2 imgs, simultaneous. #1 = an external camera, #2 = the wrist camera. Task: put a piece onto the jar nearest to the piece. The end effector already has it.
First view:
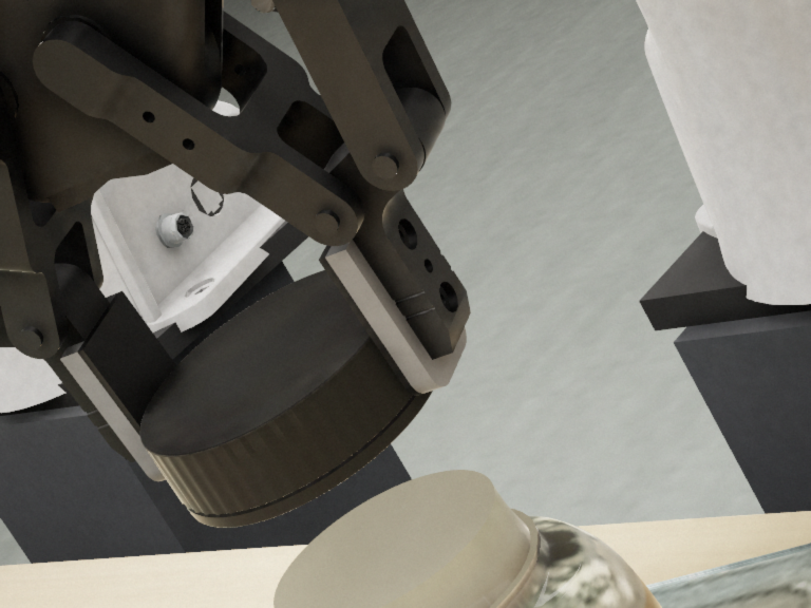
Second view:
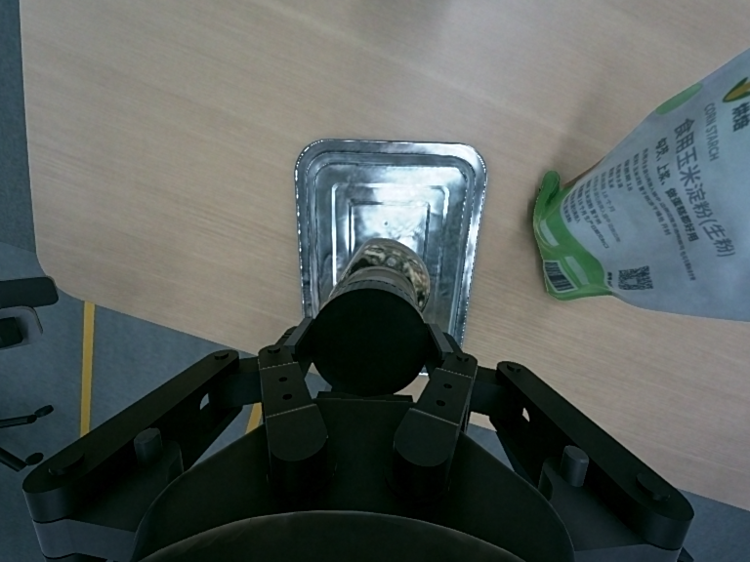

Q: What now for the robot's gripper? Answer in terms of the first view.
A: Tilt the piece's back end 3° right and 4° away from the camera, pivoting on its leading end. Move the piece 5 mm away from the camera. Then push it straight on.
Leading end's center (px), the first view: (313, 426)
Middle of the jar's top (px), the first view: (383, 545)
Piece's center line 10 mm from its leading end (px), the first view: (288, 390)
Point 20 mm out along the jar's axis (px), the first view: (338, 472)
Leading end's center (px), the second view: (370, 331)
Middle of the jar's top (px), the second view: (376, 313)
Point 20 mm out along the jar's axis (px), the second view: (375, 326)
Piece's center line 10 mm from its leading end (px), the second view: (369, 338)
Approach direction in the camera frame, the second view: [0.03, -0.30, 0.95]
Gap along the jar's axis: 34 mm
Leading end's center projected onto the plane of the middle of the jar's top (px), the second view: (372, 308)
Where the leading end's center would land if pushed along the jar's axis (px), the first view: (389, 551)
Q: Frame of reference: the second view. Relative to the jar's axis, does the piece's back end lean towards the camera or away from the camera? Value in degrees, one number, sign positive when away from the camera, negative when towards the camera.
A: -5
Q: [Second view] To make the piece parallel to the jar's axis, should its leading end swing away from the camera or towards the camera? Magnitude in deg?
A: 5° towards
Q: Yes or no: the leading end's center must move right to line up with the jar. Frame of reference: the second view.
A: Yes
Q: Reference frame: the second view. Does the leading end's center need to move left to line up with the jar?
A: No
